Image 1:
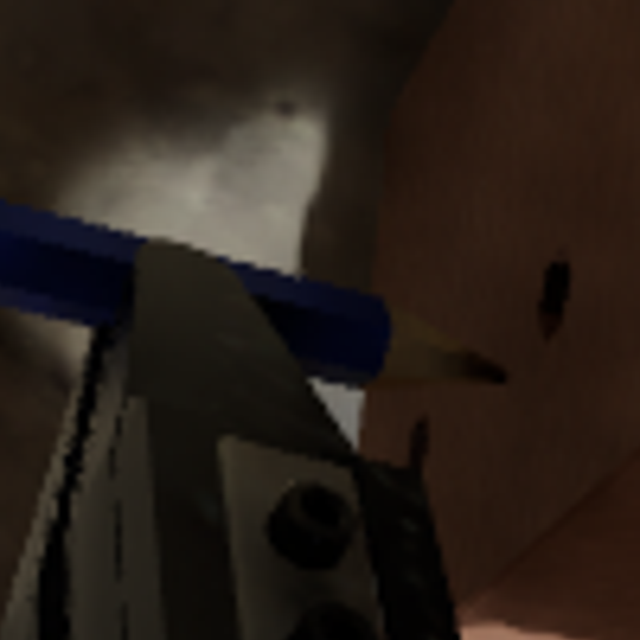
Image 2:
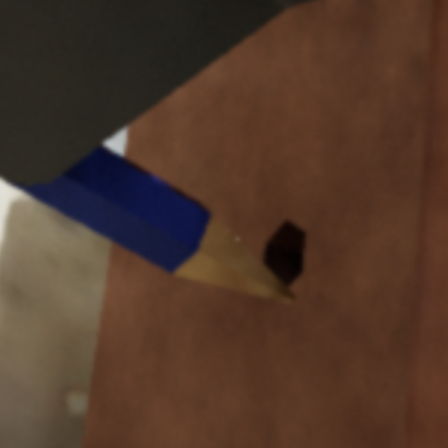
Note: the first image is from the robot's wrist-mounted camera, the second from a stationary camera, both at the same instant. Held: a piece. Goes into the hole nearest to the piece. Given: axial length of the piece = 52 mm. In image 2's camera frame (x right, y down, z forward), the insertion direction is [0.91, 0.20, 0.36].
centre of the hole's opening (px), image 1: (554, 293)
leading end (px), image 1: (504, 377)
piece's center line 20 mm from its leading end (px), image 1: (302, 327)
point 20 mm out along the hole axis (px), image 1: (331, 252)
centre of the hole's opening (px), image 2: (283, 257)
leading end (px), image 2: (291, 298)
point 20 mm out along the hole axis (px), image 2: (119, 218)
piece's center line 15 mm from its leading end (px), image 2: (174, 230)
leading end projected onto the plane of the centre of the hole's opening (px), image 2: (311, 302)
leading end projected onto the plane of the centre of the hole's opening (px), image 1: (531, 381)
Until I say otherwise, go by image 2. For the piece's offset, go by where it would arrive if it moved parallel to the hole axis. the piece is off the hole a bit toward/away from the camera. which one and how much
toward, 7 mm
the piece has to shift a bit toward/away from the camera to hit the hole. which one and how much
away, 7 mm
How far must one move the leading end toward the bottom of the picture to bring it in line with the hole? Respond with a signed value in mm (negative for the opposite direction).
-4
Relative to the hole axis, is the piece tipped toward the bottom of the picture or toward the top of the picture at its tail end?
up
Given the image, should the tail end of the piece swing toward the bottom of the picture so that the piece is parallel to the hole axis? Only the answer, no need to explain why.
yes
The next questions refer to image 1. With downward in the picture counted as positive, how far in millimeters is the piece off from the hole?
+8 mm
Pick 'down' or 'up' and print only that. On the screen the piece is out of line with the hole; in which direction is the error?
down
